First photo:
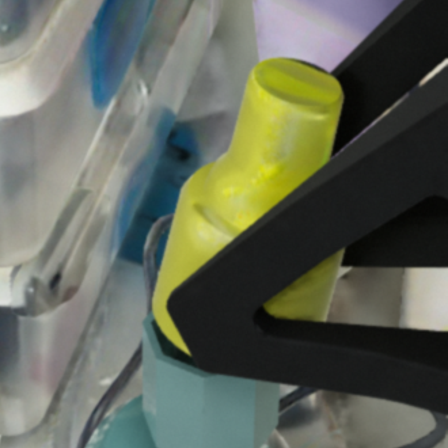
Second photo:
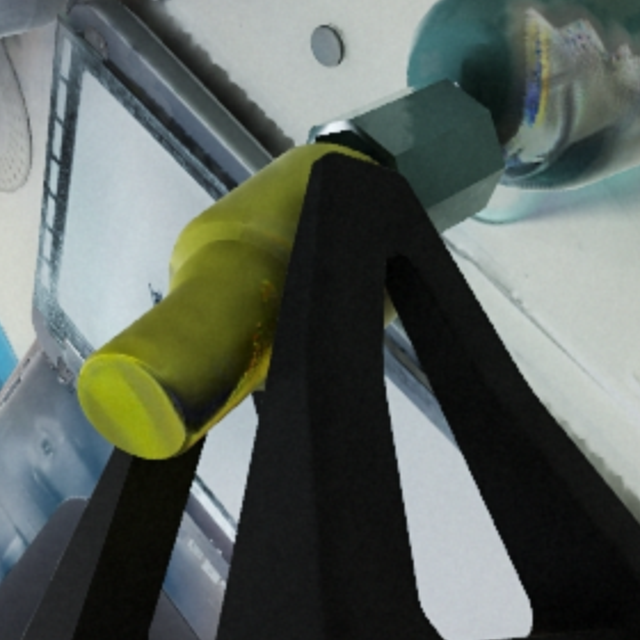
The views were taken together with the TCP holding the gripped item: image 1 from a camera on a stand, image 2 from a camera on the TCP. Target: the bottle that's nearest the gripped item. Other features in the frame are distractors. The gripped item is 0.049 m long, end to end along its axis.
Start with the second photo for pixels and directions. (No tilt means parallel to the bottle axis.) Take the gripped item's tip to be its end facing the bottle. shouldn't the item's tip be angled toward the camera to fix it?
yes
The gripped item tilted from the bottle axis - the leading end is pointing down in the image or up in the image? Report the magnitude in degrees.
8 degrees up
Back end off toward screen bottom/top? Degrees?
Toward screen bottom, 8°
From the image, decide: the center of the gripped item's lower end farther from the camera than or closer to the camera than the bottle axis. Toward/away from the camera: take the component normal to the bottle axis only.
farther
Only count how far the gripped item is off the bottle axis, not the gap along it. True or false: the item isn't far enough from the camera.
False
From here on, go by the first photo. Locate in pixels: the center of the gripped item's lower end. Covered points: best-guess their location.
(235, 324)
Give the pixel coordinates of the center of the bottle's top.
(211, 327)
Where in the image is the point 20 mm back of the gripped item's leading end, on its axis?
(260, 228)
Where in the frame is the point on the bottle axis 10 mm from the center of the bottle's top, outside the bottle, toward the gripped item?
(212, 285)
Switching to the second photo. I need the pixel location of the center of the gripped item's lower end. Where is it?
(345, 229)
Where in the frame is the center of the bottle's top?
(352, 192)
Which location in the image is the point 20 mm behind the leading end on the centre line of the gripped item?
(270, 292)
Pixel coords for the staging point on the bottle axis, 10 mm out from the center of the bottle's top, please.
(304, 216)
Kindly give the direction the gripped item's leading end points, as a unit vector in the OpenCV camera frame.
[0.56, -0.44, 0.70]
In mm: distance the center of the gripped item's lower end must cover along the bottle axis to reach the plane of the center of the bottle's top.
3 mm
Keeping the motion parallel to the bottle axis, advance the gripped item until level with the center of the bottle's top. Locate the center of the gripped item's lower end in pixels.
(360, 221)
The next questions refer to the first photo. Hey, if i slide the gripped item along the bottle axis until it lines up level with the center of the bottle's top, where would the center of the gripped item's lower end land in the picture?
(234, 338)
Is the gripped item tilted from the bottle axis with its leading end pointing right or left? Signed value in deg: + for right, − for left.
-11
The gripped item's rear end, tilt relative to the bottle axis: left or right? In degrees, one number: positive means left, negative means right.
-11
